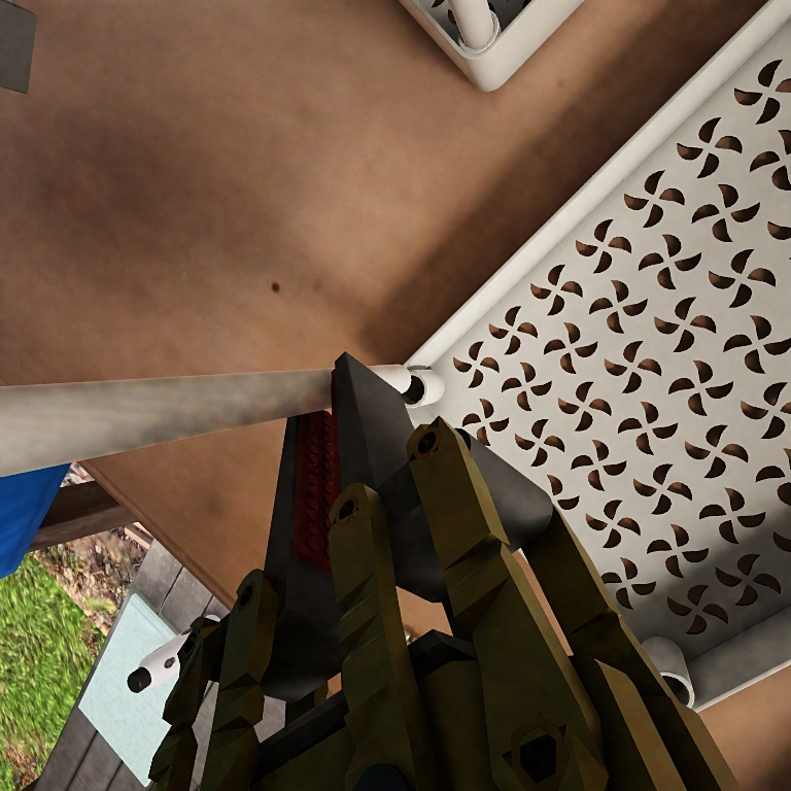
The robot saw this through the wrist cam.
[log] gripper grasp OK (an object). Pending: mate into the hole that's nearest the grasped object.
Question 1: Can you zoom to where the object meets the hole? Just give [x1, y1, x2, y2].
[330, 340, 440, 450]
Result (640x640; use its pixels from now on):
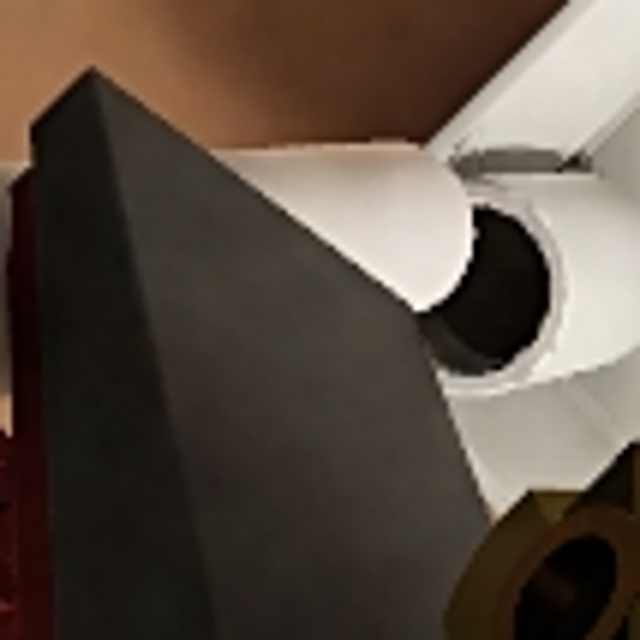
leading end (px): [393, 228]
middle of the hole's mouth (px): [467, 287]
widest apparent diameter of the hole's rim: 169 px
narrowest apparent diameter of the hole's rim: 156 px
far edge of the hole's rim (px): [389, 297]
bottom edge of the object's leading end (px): [405, 314]
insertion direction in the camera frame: [0.38, -0.07, 0.92]
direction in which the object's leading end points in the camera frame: [0.37, -0.08, 0.92]
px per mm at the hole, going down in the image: 13.6
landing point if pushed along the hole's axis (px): [445, 223]
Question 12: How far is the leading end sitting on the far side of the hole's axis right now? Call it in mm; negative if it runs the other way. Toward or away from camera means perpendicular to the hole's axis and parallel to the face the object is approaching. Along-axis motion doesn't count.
+1.0
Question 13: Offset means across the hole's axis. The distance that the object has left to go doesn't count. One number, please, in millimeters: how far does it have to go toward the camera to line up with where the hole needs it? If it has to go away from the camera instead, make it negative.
+1.0 mm
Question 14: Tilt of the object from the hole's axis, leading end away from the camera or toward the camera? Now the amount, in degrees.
0°
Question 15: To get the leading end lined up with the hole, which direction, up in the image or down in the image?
down
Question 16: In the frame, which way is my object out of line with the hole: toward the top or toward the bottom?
top
